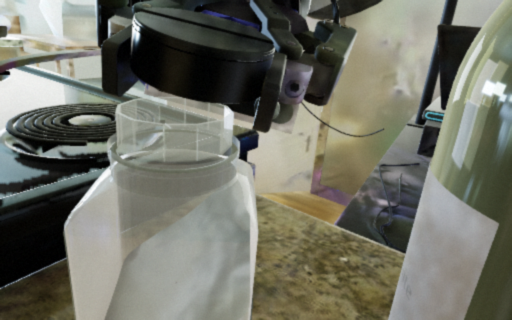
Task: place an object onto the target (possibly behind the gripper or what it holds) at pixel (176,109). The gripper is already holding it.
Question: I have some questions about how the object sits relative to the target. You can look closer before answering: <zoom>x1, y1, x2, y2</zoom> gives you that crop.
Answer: <zoom>50, 0, 320, 270</zoom>
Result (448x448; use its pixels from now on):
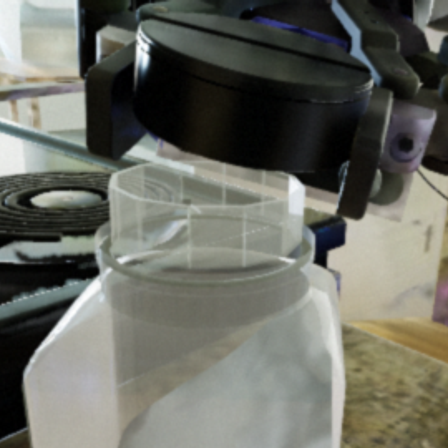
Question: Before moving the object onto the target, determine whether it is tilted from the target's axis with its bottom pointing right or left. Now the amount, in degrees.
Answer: Left, 7°
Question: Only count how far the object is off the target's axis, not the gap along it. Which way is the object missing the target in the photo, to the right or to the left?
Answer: It's missing it to the right.
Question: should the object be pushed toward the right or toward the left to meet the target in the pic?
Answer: toward the left
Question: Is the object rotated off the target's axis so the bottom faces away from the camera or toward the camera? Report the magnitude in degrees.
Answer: Away, 11°
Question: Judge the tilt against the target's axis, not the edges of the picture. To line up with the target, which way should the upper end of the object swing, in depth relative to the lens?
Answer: Away from the lens
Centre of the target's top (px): (209, 180)
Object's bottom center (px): (248, 124)
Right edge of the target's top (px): (304, 184)
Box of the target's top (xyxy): [109, 160, 305, 207]
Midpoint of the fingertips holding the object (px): (223, 162)
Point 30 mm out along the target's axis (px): (208, 57)
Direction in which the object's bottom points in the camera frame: [-0.24, 0.83, 0.50]
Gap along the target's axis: 15 mm
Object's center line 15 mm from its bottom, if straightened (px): (249, 61)
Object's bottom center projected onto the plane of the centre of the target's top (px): (247, 182)
